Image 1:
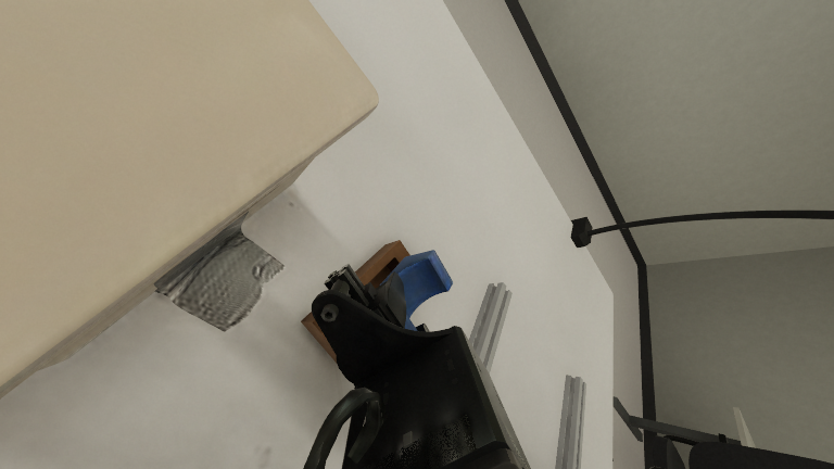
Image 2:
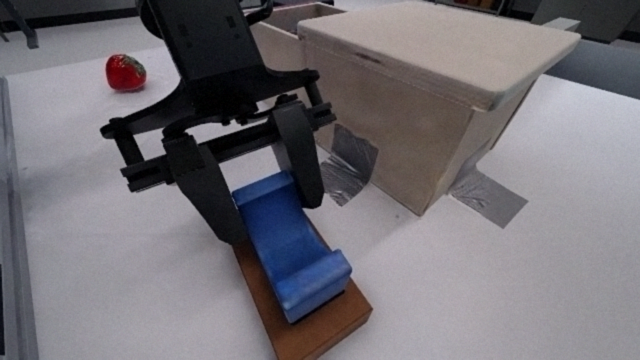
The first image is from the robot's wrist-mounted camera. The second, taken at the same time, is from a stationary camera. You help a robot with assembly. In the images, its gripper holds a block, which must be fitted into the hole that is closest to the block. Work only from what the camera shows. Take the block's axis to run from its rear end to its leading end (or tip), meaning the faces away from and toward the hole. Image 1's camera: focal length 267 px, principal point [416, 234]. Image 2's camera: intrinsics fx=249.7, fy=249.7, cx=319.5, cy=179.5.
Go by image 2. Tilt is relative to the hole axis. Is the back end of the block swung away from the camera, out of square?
No
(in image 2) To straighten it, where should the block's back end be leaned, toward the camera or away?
It should be leaned away from the camera.
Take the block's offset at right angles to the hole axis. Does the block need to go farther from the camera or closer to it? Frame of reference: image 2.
Farther from the camera, by 2 mm.
